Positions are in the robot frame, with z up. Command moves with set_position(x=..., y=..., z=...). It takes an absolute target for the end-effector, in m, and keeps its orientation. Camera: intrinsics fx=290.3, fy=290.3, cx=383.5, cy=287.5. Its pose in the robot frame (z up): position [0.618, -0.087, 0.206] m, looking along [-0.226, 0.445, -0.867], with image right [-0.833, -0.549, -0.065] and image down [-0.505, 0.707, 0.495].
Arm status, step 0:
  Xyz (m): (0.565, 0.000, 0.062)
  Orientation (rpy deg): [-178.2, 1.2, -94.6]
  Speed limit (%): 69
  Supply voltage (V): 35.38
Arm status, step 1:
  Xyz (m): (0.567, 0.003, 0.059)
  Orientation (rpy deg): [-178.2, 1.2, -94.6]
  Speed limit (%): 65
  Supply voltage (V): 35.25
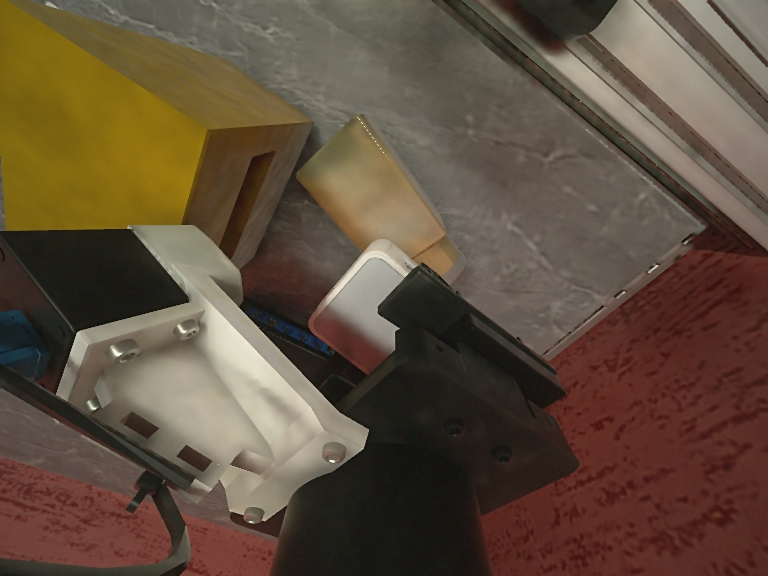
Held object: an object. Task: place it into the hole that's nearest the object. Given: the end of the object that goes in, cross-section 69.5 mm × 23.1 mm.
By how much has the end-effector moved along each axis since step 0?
(0.002, 0.003, -0.003)
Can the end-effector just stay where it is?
set_position(x=0.567, y=0.003, z=0.059)
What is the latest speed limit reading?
65%
